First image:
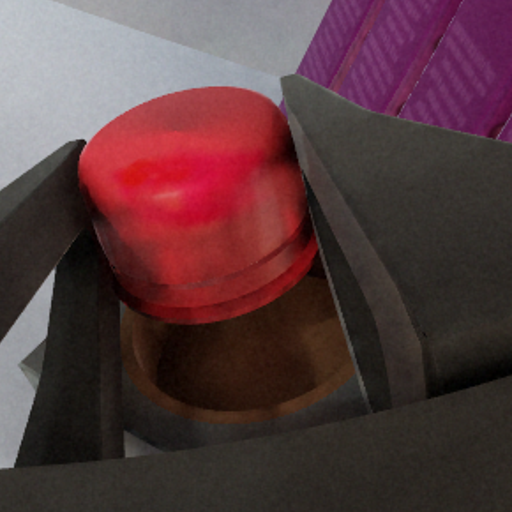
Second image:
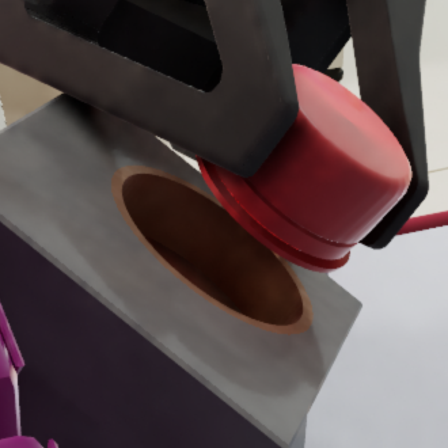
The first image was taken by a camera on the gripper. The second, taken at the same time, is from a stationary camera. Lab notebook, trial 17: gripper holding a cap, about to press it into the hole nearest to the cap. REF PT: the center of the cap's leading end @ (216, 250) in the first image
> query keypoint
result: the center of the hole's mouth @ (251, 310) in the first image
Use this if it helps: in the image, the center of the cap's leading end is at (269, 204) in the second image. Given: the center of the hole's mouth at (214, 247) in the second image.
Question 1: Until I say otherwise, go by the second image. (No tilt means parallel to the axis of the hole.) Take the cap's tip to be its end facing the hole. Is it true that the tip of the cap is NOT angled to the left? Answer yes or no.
no
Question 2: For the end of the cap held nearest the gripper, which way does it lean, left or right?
right
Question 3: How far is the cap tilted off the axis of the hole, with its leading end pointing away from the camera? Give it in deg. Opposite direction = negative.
4
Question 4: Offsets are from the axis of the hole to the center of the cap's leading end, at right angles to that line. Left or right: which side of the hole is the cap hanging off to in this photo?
right
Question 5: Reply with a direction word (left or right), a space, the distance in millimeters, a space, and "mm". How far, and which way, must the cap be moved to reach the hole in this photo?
left 2.8 mm
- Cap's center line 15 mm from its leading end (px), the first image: (188, 167)
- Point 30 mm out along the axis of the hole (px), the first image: (199, 163)
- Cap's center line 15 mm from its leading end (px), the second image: (325, 142)
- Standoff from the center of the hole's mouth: 12.6 mm
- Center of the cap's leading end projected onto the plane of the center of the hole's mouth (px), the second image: (226, 258)
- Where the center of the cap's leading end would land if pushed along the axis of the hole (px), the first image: (236, 305)
